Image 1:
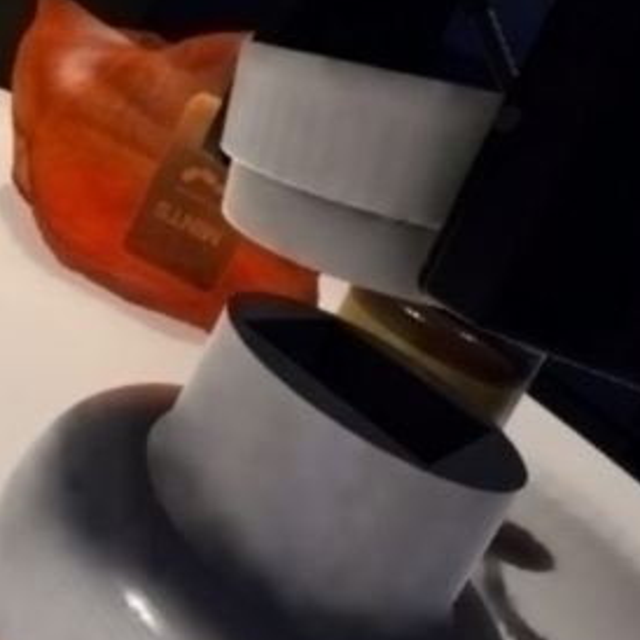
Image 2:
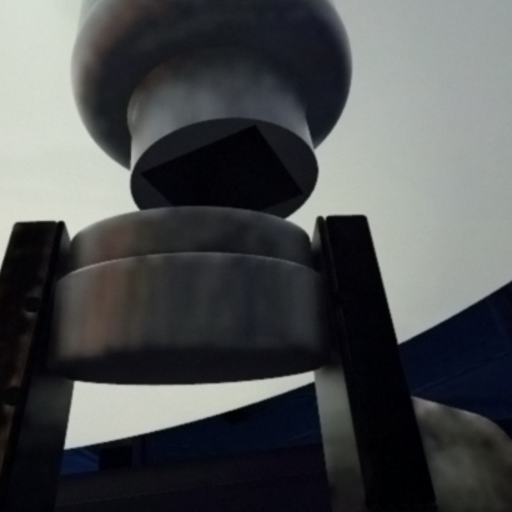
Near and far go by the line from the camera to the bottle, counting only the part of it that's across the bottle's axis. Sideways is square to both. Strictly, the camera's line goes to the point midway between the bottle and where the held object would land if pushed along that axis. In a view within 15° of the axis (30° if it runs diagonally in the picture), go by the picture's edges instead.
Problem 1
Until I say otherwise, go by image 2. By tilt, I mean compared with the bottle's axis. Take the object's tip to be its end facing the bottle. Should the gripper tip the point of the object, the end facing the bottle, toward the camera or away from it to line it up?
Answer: Away from it
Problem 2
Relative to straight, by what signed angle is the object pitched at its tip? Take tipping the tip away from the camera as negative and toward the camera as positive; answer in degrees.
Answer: +14°
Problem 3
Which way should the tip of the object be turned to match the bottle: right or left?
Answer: Left
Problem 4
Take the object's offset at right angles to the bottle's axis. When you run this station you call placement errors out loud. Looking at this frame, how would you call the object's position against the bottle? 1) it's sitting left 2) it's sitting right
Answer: 1
